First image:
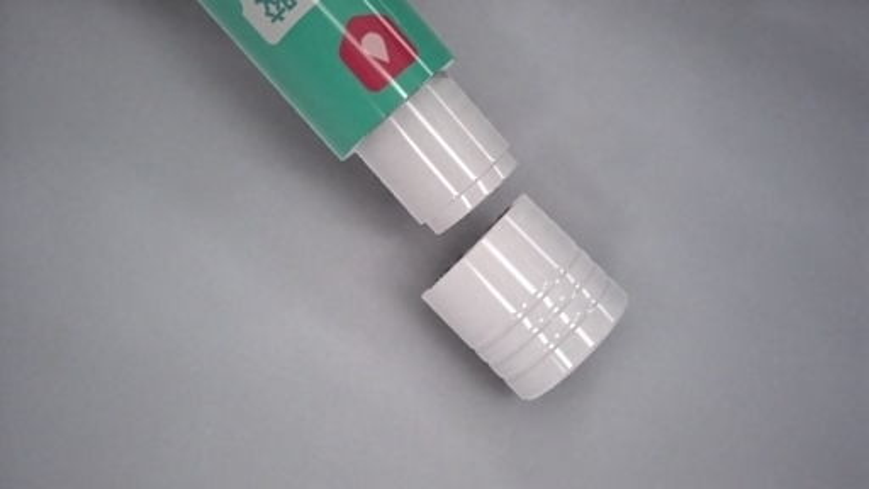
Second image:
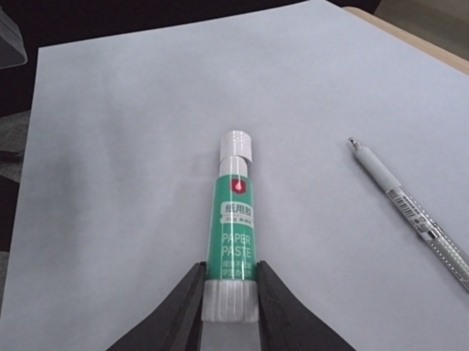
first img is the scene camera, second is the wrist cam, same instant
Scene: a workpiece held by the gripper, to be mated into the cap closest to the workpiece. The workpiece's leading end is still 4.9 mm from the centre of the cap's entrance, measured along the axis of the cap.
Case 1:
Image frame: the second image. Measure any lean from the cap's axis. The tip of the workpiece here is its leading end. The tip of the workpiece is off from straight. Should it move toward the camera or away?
toward
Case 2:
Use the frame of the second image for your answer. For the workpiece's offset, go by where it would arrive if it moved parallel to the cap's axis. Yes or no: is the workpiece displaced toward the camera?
Yes
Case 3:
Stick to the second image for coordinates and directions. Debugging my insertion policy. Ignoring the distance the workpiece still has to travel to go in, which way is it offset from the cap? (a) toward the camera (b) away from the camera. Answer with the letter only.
a
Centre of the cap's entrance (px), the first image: (472, 244)
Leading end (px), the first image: (477, 198)
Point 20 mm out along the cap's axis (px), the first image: (390, 163)
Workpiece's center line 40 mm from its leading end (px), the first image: (312, 11)
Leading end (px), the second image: (233, 163)
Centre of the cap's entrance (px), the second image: (235, 164)
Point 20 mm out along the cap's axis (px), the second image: (235, 187)
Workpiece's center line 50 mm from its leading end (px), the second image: (232, 230)
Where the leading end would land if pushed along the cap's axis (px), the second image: (233, 158)
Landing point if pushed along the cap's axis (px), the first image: (498, 220)
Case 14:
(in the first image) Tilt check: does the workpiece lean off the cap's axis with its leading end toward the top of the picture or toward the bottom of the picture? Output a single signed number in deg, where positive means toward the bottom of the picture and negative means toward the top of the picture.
+4
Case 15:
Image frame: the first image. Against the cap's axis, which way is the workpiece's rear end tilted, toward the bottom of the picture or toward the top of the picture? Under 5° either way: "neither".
neither
